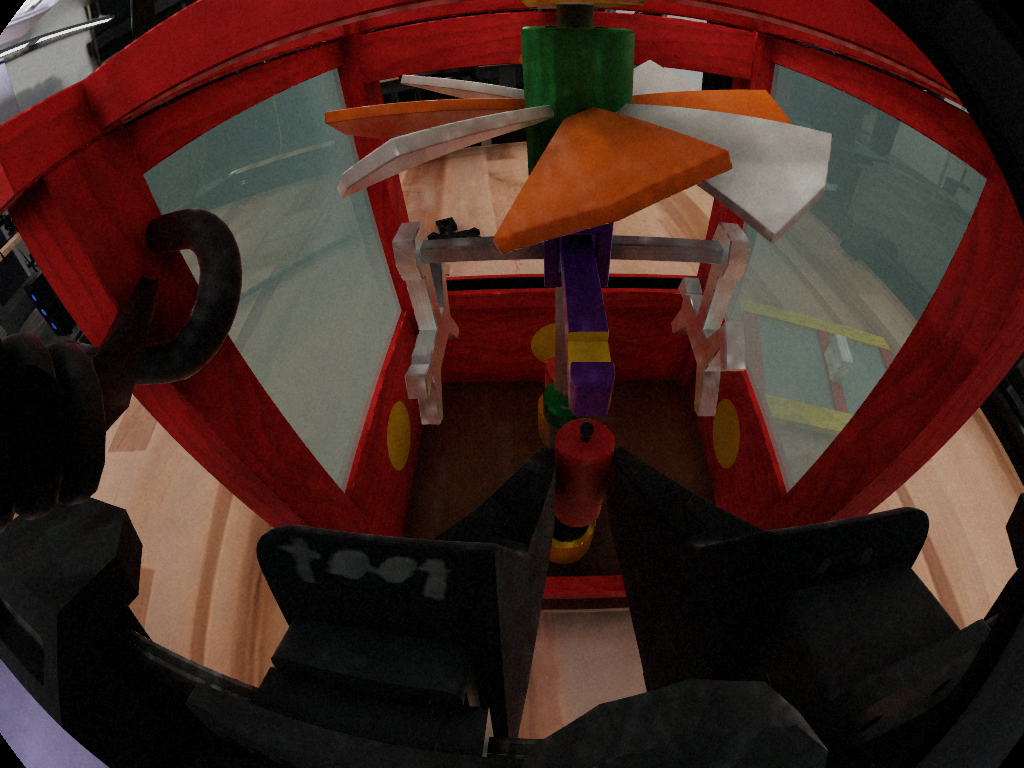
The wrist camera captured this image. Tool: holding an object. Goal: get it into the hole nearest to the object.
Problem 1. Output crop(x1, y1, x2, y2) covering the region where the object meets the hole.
crop(480, 350, 690, 560)
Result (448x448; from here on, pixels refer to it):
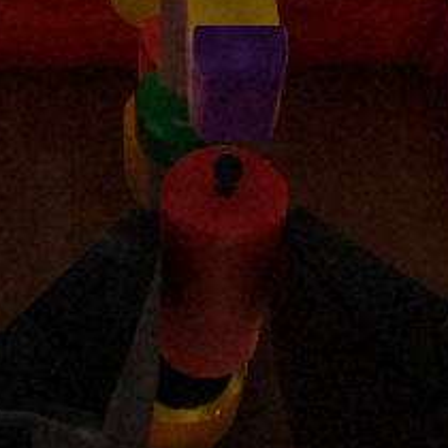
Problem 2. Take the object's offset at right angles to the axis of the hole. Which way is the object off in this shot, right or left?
It's off to the right.
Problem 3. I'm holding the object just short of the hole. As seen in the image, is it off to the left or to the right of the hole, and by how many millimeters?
To the right, 3 mm
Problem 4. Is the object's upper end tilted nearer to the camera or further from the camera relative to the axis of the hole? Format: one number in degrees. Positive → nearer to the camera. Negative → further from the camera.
-6
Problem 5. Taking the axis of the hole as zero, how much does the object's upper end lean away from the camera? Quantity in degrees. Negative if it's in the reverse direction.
6
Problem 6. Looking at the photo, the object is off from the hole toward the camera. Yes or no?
Yes
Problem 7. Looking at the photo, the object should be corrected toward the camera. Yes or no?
No
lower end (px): [206, 335]
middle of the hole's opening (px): [183, 362]
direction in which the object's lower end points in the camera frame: [0.05, 0.72, 0.69]
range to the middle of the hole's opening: 14.3 cm
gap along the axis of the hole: 17 mm
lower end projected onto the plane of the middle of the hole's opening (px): [199, 379]
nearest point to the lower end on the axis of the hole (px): [188, 316]
